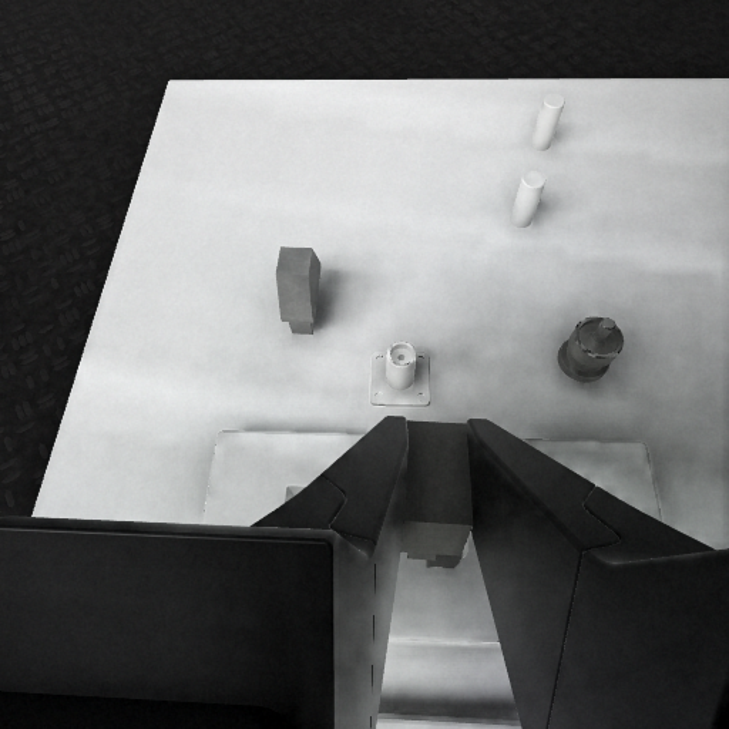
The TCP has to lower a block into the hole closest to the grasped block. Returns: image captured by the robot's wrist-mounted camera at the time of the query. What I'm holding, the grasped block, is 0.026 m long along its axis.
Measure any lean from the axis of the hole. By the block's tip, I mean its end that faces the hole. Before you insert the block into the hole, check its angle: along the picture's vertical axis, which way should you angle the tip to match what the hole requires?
Up
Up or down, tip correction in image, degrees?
Up 11°
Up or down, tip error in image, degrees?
Down 11°
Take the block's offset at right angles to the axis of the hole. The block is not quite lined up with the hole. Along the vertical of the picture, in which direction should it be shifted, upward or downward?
Upward
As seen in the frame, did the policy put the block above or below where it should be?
Below
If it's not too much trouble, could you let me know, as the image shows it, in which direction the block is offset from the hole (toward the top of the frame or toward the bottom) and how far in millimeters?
Toward the bottom of the frame, 1.4 mm
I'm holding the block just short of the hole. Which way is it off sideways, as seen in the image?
Left.
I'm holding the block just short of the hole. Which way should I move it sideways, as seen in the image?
Right.
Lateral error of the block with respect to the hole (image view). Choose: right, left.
Left
